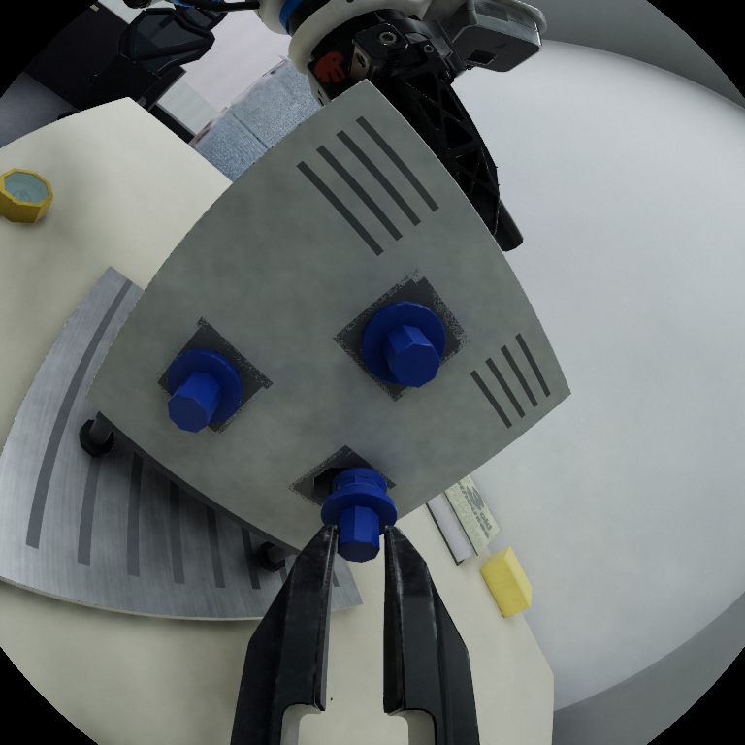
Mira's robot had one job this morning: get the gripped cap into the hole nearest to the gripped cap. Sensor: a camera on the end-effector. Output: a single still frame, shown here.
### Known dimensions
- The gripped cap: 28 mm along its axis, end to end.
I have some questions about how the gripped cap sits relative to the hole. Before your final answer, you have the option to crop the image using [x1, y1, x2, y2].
[260, 400, 470, 610]
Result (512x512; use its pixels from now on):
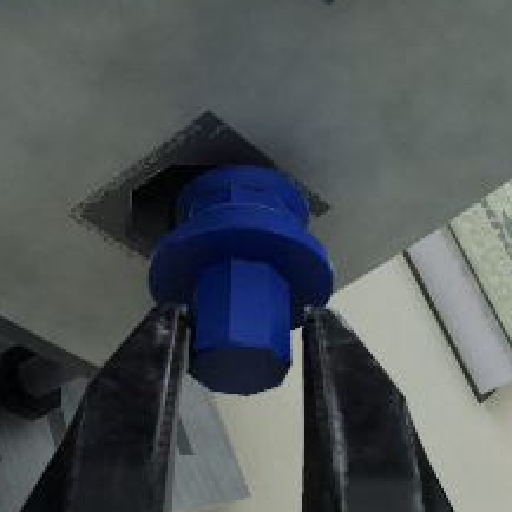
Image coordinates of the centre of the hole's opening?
(194, 215)
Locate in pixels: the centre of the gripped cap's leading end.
(242, 203)
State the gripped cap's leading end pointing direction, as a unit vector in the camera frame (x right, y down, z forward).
[-0.02, -0.41, 0.91]
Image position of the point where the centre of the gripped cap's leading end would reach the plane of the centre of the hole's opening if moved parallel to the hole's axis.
(240, 186)
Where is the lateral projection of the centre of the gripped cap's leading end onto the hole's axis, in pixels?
(196, 232)
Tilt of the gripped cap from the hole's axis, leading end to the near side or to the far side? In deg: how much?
far side, 2°
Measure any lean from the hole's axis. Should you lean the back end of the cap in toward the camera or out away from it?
away
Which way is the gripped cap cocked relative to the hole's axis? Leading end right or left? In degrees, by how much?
right, 6°
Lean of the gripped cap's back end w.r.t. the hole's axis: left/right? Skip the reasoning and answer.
left
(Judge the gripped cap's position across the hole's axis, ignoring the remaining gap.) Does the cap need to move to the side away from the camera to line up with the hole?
Yes
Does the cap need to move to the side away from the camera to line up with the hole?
Yes
